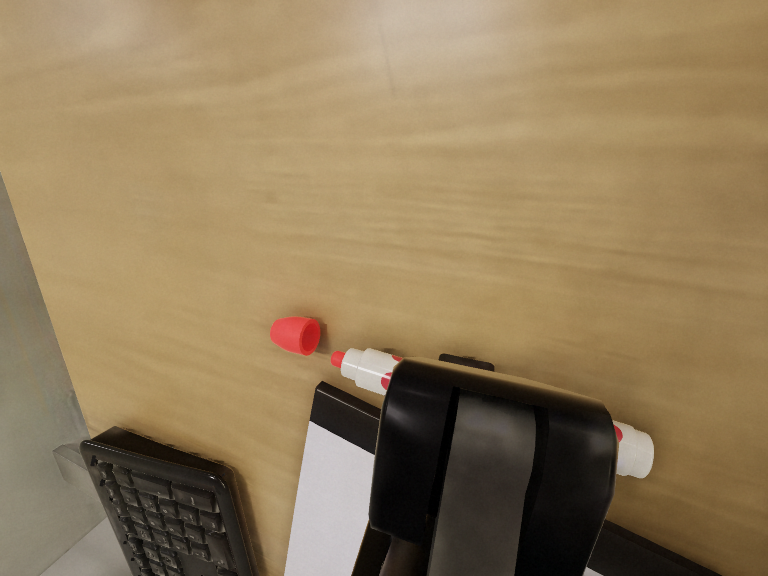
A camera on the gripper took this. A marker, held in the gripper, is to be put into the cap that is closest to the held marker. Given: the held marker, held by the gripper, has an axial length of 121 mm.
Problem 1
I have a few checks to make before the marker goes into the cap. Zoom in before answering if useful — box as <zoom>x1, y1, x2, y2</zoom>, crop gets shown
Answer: <zoom>250, 290, 390, 430</zoom>
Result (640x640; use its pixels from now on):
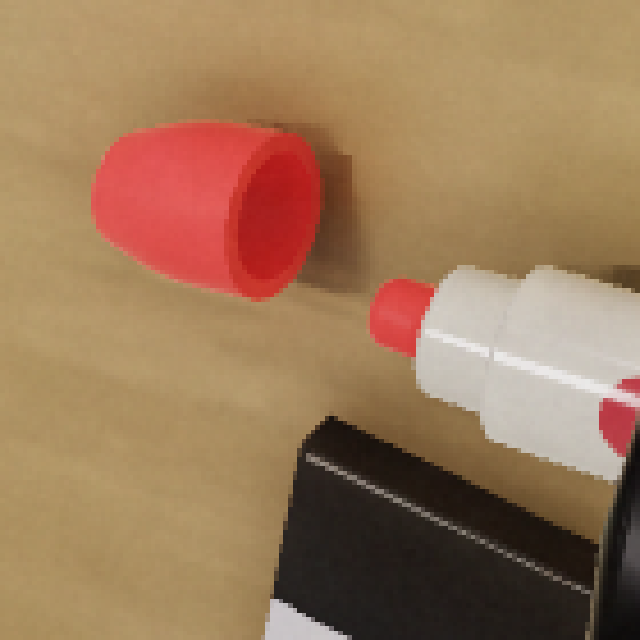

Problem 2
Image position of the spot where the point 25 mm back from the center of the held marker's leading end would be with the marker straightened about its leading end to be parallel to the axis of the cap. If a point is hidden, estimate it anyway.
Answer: (614, 357)

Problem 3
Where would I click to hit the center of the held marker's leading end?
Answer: (378, 307)

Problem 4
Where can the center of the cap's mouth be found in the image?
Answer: (275, 216)

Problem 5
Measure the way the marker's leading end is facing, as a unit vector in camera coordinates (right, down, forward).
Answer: [-0.92, -0.22, 0.31]

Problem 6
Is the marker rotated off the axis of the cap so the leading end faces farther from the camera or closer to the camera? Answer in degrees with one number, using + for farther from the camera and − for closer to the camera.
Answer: -5

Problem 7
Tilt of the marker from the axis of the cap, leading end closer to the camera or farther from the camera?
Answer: closer

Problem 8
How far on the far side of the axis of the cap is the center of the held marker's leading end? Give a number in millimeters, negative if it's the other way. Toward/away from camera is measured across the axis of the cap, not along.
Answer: -3.0

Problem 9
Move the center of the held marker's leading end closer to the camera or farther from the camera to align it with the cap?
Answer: farther

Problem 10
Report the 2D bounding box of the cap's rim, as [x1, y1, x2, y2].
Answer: [236, 152, 311, 281]

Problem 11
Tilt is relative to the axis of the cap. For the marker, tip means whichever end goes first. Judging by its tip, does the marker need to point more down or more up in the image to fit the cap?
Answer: down

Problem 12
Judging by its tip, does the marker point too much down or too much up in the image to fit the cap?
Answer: up

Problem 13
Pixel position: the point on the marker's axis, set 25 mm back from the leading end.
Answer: (616, 382)

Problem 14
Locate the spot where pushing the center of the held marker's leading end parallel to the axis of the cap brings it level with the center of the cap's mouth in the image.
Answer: (243, 278)
